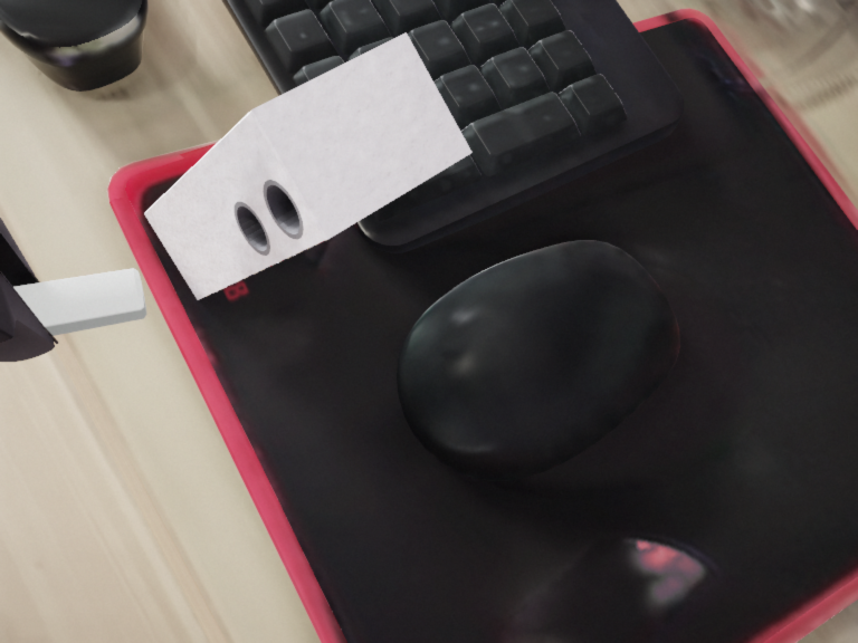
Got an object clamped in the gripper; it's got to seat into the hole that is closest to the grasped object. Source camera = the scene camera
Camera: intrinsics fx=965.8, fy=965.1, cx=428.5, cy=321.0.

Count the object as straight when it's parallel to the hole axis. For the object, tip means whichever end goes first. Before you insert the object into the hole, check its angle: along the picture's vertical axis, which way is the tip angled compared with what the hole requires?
Down
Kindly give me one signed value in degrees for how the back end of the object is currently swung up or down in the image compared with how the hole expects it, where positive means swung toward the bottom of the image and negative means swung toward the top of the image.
-20°
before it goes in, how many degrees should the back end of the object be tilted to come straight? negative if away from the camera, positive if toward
+9°
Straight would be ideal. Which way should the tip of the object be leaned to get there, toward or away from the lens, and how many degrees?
Away from the lens, 9°
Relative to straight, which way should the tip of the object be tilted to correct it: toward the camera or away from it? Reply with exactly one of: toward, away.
away
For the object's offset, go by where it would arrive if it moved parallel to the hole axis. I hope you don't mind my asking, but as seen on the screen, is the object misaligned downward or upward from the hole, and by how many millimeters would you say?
Downward, 0.7 mm
